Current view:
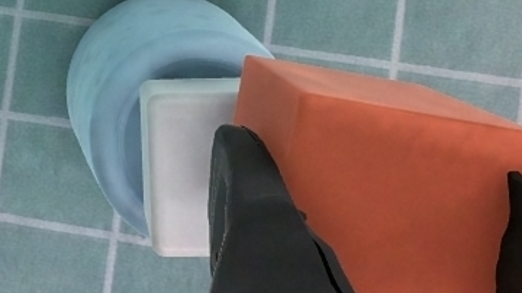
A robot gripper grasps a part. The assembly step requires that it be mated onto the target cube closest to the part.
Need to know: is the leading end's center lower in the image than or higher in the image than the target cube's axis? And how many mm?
6 mm higher
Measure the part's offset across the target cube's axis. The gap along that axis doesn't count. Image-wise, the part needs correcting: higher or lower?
Lower
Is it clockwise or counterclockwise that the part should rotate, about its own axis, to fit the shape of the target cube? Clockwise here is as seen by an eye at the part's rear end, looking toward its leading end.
counterclockwise
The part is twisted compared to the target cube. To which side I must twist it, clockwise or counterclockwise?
Counterclockwise
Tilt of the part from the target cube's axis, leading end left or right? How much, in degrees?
1° left
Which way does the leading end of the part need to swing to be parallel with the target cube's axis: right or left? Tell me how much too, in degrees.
1° right
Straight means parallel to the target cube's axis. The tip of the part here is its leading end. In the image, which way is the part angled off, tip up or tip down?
Tip up
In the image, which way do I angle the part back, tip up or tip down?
Tip down
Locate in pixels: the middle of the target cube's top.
[230, 176]
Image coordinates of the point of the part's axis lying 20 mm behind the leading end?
[359, 194]
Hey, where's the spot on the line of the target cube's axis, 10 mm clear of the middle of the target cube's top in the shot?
[241, 191]
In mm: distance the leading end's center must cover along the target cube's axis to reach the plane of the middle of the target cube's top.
7 mm
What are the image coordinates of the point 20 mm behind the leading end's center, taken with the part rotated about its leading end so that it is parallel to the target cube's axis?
[357, 185]
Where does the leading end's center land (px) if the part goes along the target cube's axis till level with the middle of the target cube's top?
[305, 147]
